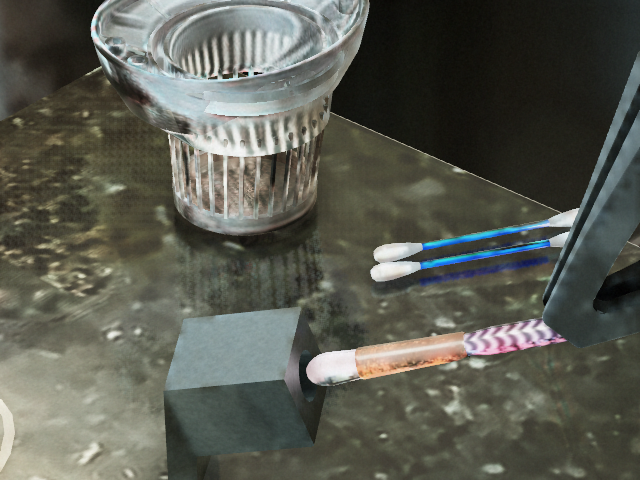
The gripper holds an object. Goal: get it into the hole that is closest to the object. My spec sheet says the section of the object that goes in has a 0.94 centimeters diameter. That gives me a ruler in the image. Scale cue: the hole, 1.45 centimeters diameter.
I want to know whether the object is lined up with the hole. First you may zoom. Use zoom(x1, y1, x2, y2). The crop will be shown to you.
zoom(250, 300, 430, 480)
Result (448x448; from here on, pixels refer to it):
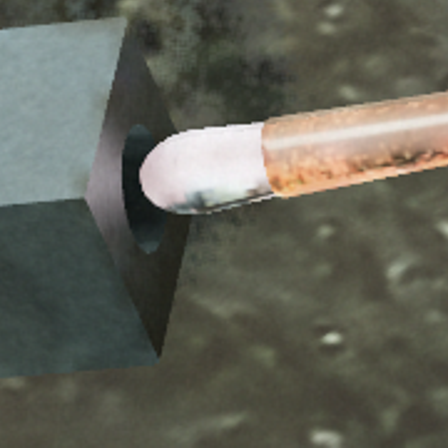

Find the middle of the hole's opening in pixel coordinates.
(144, 188)

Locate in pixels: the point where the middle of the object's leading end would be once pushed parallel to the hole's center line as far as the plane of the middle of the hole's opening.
(134, 182)

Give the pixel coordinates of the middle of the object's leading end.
(141, 181)

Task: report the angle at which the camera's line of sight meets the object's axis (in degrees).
74

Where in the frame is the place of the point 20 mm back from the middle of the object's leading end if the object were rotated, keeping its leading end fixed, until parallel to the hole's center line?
(309, 165)

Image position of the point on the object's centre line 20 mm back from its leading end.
(310, 152)

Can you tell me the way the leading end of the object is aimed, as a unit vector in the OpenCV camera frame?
[-0.95, 0.18, 0.26]

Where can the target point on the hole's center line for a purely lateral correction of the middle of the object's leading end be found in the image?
(151, 187)

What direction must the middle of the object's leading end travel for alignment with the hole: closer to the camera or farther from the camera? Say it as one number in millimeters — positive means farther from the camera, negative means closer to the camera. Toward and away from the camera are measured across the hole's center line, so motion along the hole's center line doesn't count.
3

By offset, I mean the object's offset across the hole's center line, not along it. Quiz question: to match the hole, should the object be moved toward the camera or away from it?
Away from it

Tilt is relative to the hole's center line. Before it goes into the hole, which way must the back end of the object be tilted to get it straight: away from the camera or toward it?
The back end must be tilted 4° toward the camera.

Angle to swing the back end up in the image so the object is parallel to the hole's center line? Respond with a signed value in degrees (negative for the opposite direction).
-4

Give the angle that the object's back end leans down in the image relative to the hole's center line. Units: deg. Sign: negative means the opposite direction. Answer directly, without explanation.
-4

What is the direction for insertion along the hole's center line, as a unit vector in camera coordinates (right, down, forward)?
[-0.94, 0.11, 0.33]

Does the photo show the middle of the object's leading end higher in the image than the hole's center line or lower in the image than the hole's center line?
Higher
